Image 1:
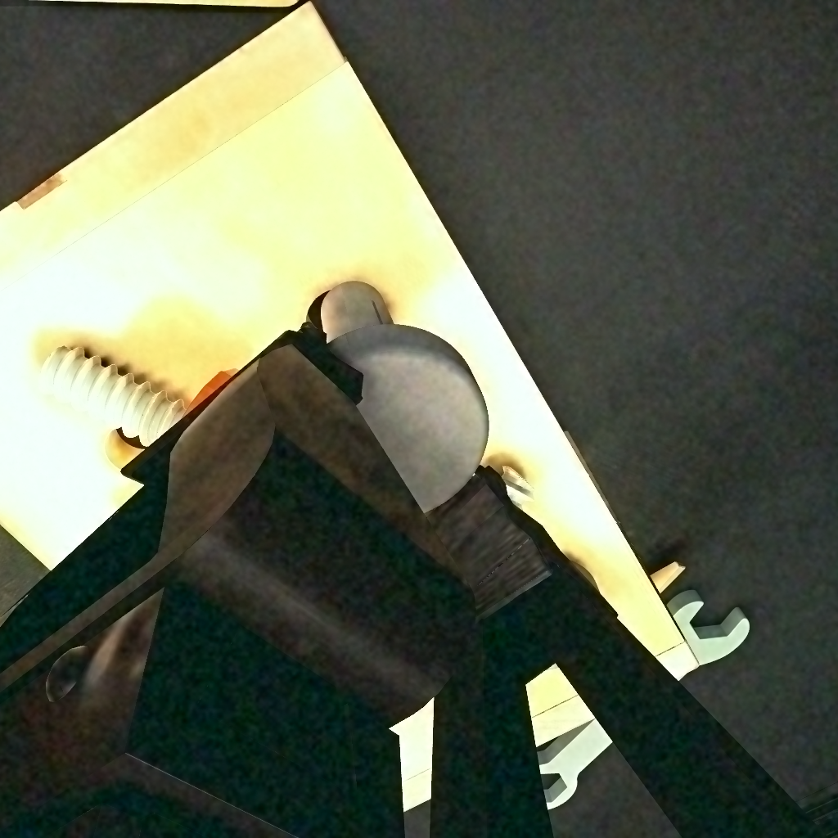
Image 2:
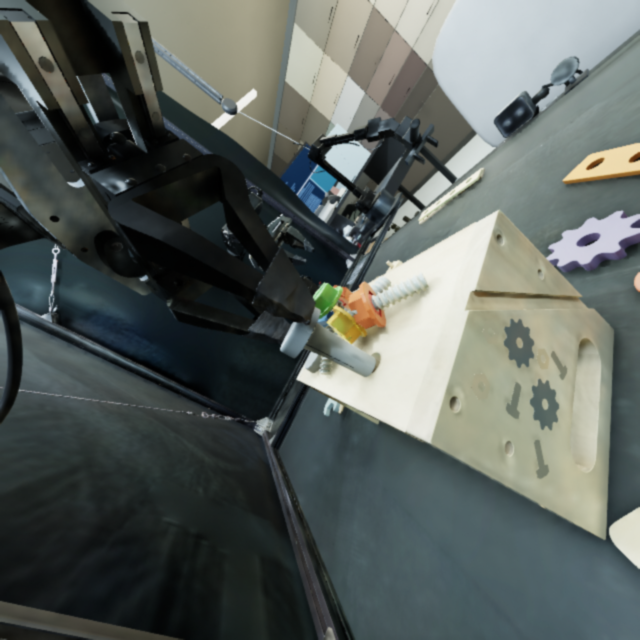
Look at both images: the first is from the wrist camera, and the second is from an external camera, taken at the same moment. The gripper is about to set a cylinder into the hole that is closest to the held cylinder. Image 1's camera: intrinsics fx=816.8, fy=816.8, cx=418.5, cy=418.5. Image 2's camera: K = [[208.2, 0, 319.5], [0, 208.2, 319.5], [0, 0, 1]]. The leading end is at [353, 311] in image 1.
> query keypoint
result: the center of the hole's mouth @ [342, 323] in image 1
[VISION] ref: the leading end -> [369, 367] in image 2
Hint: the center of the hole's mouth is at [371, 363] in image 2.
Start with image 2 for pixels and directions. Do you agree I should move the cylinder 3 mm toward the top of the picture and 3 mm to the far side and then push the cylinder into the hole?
No. Tilt the cylinder's back end 3° toward the top of the picture and 3° to the near side, pivoting on its leading end. Then make that move, and guide it straight in.
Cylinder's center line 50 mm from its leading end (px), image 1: [388, 427]
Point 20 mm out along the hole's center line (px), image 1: [346, 360]
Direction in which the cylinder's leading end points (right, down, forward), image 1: [-0.18, -0.49, 0.85]
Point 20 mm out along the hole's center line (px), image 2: [347, 347]
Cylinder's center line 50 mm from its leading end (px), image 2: [300, 329]
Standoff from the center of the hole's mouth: 2 mm
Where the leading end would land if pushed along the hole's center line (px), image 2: [371, 368]
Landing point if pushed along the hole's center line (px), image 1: [352, 308]
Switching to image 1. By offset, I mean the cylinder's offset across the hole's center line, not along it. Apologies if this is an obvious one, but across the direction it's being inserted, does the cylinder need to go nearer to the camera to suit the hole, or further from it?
further
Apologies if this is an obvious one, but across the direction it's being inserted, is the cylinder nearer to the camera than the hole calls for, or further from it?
nearer
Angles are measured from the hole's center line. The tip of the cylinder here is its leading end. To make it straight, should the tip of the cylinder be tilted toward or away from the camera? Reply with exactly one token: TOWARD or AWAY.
AWAY
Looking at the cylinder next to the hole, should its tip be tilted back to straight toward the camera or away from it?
Its tip should be tilted back away from the camera.
